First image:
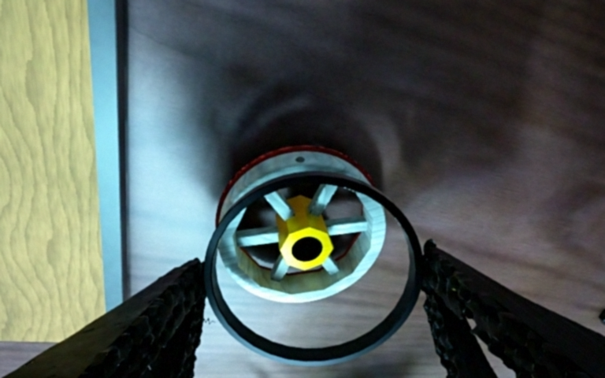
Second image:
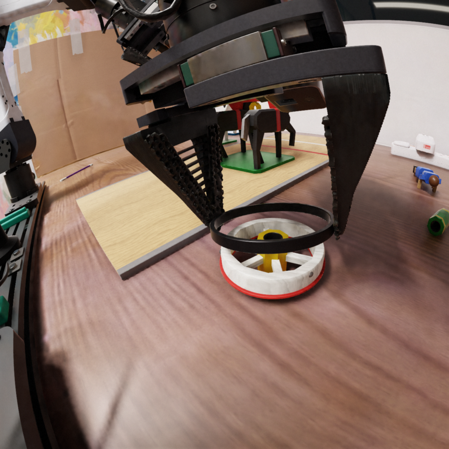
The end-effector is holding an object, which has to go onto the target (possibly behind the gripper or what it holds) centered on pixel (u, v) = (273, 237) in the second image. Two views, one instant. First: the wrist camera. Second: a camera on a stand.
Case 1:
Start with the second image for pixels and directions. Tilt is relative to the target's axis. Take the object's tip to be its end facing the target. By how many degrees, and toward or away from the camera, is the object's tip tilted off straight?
12 degrees, toward the camera.

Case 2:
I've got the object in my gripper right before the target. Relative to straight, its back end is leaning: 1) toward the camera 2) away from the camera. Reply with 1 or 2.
2

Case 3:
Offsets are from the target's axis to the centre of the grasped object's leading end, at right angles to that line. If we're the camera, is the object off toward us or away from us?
toward us

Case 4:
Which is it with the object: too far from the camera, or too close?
Too close to the camera, 2 mm.

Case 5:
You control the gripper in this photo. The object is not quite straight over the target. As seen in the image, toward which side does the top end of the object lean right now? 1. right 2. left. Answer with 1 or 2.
2
